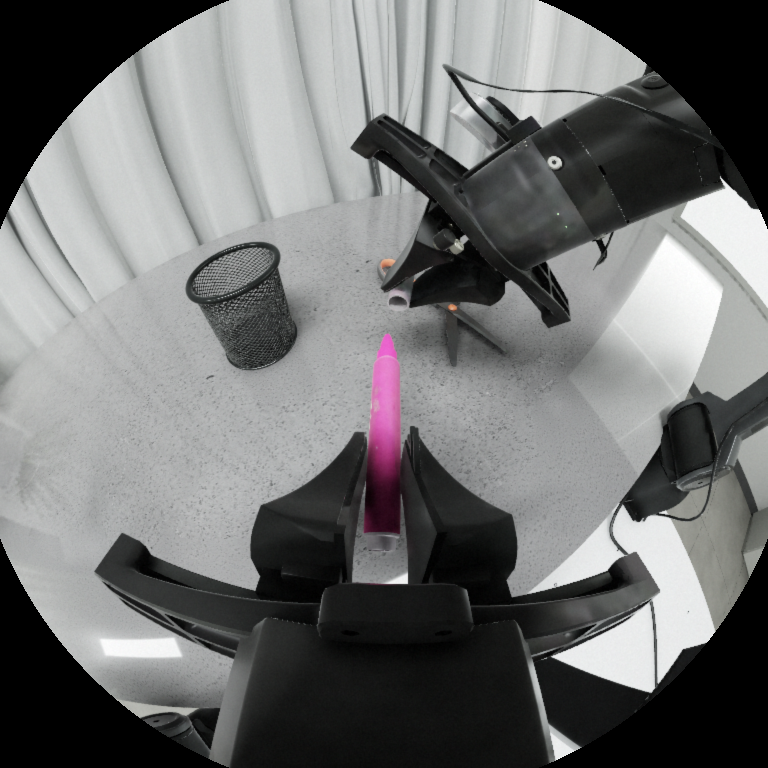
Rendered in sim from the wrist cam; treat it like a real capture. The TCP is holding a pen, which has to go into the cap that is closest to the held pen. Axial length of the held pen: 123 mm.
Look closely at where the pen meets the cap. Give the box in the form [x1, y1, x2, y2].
[340, 290, 440, 390]
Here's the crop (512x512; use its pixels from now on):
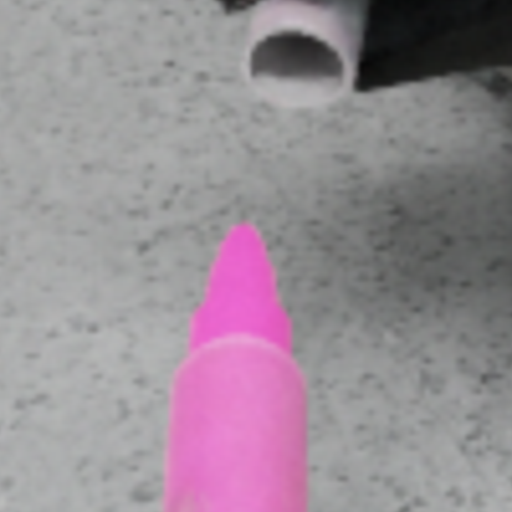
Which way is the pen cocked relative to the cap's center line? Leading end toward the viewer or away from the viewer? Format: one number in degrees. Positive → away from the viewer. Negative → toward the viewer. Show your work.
Leading end at (243, 227)
30 mm back along its center line: (238, 416)
If it were straight, that would be at (197, 431)
The difference has a component of 19.4 px toward the viewer
At about 4.92 px/mm, that's 19.4 / 4.92 = 3.9 mm
Its back end leans asin(3.9 / 30) = 7° that way, so its leading end points away from the viewer
Final answer: 7
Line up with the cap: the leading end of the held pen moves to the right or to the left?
Right
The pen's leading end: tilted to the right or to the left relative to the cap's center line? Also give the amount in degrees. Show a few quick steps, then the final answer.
Leading end at (243, 227)
30 mm back along its center line: (238, 416)
If it were straight, that would be at (197, 431)
The difference has a component of 36.8 px to the right
At about 9.18 px/mm, that's 36.8 / 9.18 = 4.0 mm
Its back end leans asin(4.0 / 30) = 8° that way, so its leading end points to the left
Final answer: Left, 8°
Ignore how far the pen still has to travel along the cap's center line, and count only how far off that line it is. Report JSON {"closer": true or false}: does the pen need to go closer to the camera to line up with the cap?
{"closer": true}
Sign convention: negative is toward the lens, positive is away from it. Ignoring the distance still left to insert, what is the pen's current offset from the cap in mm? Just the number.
4.5
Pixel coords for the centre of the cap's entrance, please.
(296, 68)
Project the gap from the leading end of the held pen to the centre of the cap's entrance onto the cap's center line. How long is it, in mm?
24.8 mm
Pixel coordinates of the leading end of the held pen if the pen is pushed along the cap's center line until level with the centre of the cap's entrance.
(275, 88)
